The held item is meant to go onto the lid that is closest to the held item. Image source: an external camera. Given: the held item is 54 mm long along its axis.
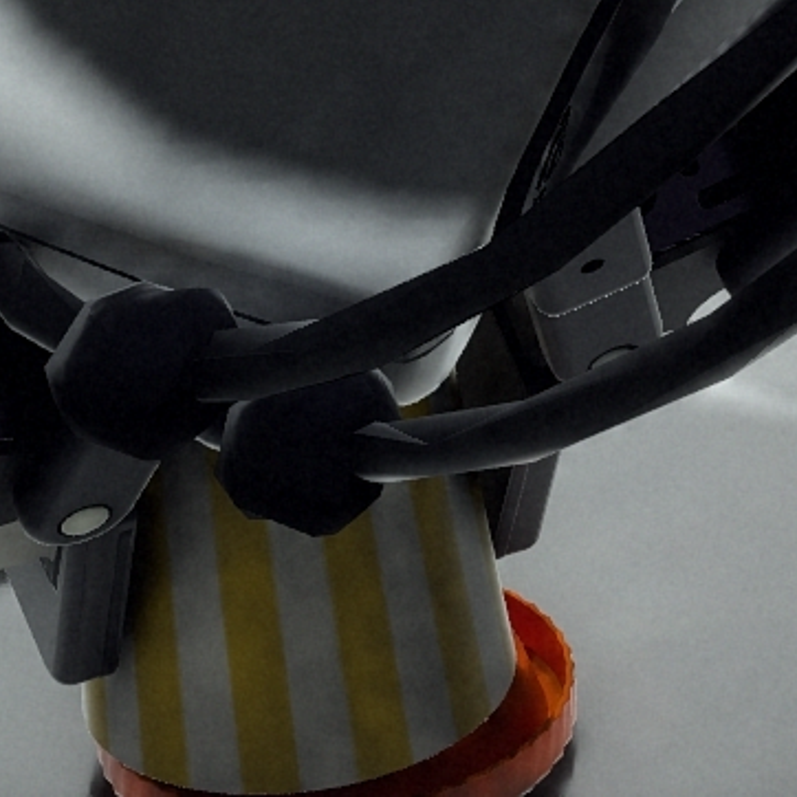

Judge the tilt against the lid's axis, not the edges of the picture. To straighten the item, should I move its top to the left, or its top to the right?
Top to the right
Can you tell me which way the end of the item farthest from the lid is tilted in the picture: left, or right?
Left
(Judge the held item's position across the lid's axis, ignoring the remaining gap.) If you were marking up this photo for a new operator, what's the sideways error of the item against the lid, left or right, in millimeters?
Left, 3.5 mm
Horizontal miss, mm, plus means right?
-3.5 mm
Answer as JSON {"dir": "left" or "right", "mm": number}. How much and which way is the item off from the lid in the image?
{"dir": "left", "mm": 3.5}
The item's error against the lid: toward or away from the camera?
Toward
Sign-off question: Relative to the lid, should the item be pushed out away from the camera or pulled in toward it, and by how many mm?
Out away from the camera, 4.6 mm
